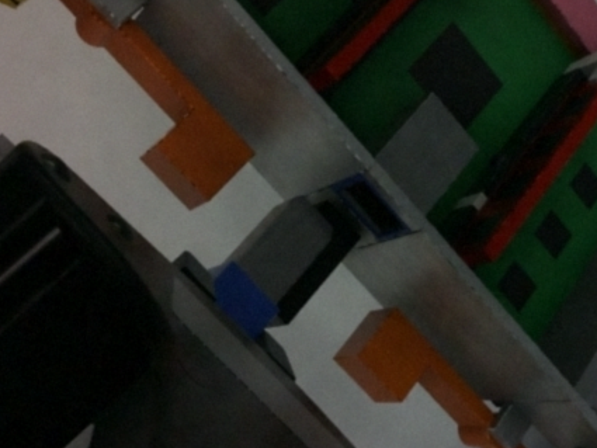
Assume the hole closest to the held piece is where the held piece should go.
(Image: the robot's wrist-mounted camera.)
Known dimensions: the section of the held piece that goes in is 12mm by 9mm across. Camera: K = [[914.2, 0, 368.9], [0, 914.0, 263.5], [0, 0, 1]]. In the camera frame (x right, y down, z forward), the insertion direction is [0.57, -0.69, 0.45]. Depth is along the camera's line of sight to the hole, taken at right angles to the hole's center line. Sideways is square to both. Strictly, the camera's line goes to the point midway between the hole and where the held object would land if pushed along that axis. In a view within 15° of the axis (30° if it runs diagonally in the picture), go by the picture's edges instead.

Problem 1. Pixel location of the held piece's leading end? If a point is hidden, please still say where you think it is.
(310, 214)

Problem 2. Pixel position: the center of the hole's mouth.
(370, 209)

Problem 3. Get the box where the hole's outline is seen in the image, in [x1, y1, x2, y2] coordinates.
[339, 181, 402, 235]

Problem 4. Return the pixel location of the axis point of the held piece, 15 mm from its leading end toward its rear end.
(268, 261)

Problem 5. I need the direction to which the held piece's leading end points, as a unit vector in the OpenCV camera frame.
[0.55, -0.68, 0.48]

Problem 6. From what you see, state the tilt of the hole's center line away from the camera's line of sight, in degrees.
61°

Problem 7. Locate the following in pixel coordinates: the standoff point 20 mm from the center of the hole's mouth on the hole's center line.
(315, 273)

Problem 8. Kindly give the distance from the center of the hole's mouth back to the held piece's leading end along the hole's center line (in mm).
8.6 mm

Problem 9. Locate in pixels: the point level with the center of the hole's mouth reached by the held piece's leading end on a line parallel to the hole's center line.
(334, 187)

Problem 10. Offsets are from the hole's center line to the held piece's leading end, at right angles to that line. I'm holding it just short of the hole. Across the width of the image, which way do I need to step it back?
To the right.

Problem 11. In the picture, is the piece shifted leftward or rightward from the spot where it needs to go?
It's shifted leftward.

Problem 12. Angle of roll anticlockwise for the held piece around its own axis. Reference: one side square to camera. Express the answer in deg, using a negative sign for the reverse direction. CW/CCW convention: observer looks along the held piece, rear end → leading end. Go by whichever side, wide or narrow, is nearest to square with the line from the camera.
-14
